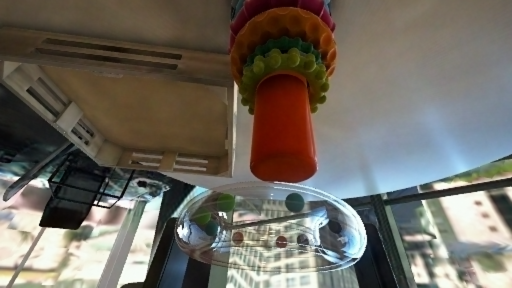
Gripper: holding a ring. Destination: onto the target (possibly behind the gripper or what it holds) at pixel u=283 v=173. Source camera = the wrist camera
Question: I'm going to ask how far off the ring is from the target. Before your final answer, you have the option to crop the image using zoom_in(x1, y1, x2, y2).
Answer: zoom_in(130, 40, 370, 280)
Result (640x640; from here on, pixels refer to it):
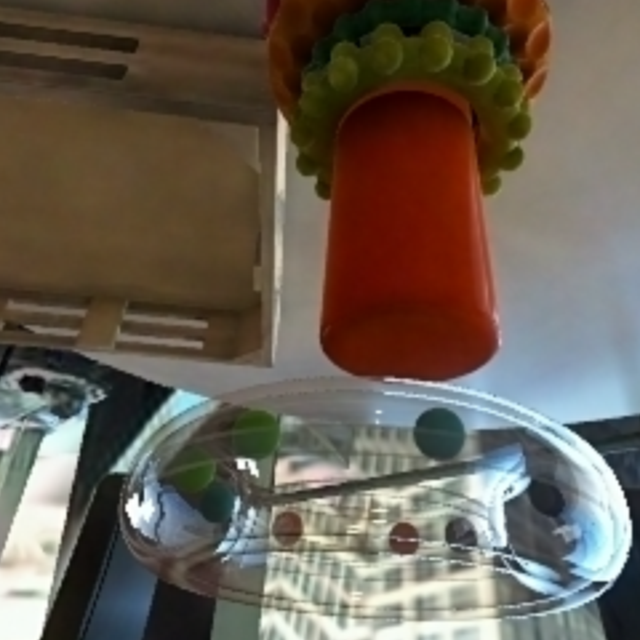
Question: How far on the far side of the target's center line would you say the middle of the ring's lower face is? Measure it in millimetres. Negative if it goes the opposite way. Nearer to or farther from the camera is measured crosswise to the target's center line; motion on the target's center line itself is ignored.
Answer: -4
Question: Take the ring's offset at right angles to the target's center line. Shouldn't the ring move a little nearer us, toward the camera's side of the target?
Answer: No
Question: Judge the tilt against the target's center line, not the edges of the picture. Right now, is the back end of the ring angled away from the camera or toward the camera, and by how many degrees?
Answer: Toward the camera, 4.9 degrees
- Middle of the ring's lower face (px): x=368, y=462
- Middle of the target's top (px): x=409, y=355
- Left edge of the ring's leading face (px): x=180, y=457
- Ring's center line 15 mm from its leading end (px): x=366, y=549
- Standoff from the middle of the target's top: 25 mm
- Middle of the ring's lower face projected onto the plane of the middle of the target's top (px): x=370, y=345
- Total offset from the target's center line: 10 mm
